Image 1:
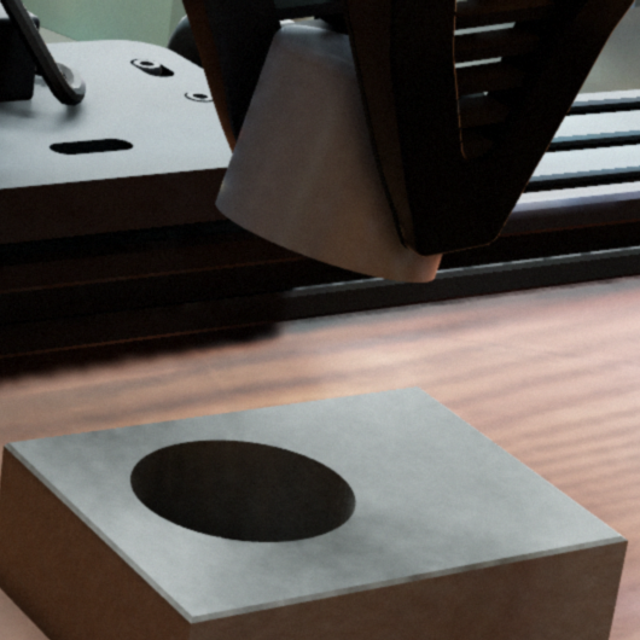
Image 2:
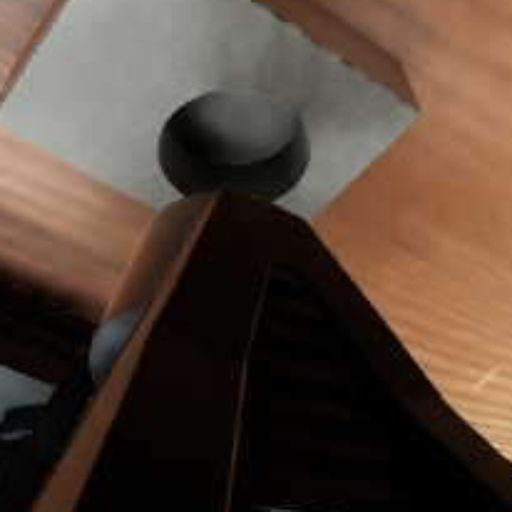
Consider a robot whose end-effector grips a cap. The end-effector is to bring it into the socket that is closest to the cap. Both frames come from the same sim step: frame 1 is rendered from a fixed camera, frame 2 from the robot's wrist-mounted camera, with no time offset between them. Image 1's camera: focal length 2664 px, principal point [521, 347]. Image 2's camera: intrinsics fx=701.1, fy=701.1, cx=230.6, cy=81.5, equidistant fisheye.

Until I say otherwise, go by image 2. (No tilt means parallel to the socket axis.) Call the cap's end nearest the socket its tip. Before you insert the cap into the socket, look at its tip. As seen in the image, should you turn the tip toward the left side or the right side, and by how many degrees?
The left side, 12 degrees
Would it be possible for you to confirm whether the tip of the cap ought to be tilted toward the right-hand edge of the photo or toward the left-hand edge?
It ought to be tilted toward the left-hand edge.
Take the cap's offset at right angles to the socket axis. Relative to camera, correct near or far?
Far
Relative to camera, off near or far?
Near
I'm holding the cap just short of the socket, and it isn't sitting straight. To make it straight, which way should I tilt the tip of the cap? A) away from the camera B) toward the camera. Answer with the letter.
B
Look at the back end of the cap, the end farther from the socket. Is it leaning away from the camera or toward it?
Toward it
